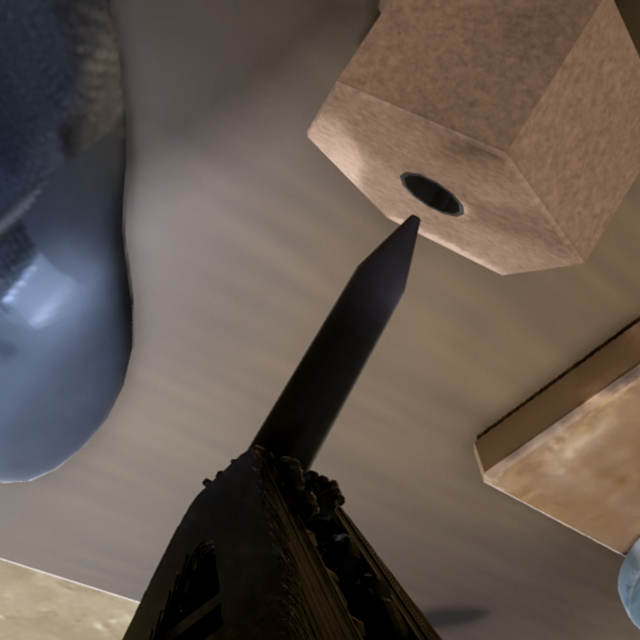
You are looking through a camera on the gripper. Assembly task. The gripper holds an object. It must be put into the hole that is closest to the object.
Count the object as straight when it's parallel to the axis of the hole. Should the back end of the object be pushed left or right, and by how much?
Left, 3°

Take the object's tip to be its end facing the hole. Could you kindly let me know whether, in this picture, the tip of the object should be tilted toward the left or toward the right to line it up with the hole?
The tip should be tilted toward the right.

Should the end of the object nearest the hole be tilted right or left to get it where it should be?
right

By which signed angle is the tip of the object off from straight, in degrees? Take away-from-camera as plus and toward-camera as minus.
+8°

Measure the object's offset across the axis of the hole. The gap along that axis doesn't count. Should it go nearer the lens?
No

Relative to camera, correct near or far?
Far

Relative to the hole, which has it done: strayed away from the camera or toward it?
toward
